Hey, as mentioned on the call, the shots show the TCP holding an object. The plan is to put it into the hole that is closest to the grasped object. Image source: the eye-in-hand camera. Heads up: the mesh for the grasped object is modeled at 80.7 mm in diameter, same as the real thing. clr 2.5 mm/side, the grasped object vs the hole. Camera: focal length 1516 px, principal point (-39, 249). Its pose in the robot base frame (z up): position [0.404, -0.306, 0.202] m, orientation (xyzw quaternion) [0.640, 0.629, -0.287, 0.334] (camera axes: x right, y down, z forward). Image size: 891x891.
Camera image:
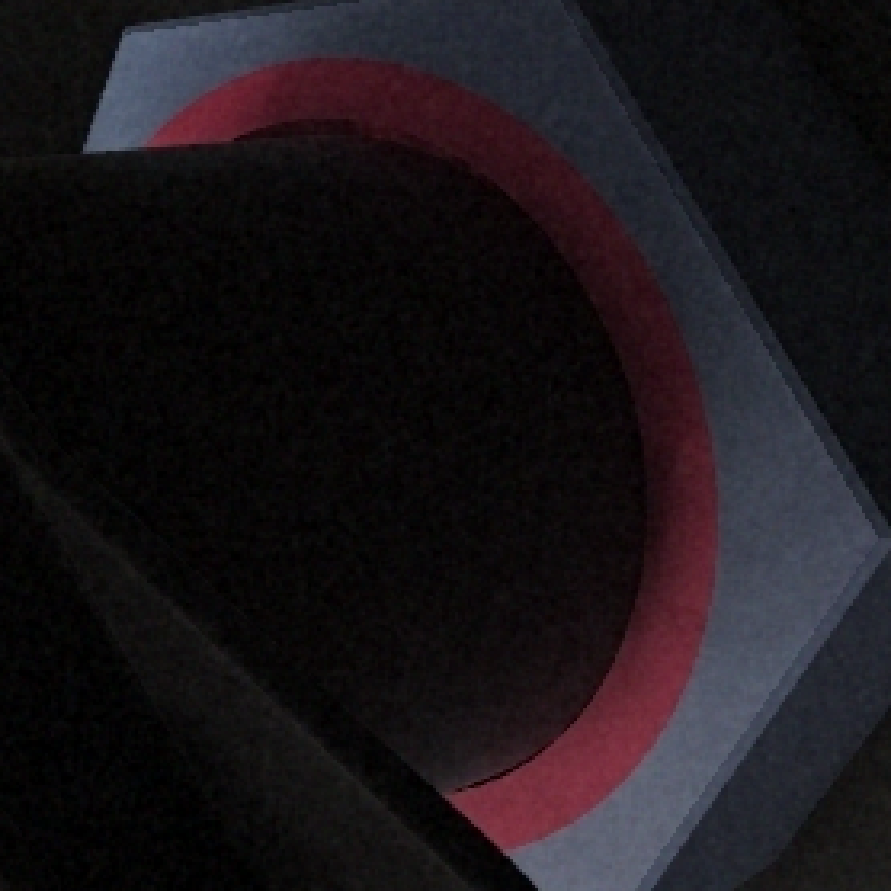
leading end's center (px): (337, 457)
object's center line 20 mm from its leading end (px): (230, 479)
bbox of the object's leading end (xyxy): [111, 135, 653, 787]
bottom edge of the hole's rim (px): (414, 796)
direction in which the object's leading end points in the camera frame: [0.78, -0.05, 0.62]
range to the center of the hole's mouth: 20.1 cm
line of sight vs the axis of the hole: 40 deg
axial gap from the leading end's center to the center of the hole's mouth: 1.7 mm
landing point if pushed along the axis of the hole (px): (345, 455)
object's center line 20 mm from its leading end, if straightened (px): (229, 482)
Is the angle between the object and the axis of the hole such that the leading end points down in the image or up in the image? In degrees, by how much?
1 deg down
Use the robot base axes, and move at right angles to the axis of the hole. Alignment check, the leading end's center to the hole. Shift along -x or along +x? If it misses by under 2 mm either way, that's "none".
none
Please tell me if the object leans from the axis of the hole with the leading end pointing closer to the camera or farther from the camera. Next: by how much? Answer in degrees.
1 deg farther
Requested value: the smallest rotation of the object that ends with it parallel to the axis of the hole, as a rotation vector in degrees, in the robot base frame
[1, 1, 0]
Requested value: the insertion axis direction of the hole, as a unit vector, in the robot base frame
[0.00, 0.00, -1.00]
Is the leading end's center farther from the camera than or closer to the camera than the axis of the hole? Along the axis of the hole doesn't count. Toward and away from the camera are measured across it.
closer
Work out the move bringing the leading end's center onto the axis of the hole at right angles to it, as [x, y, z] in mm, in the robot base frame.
[0.3, -3.9, 0.0]
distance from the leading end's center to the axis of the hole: 3.9 mm
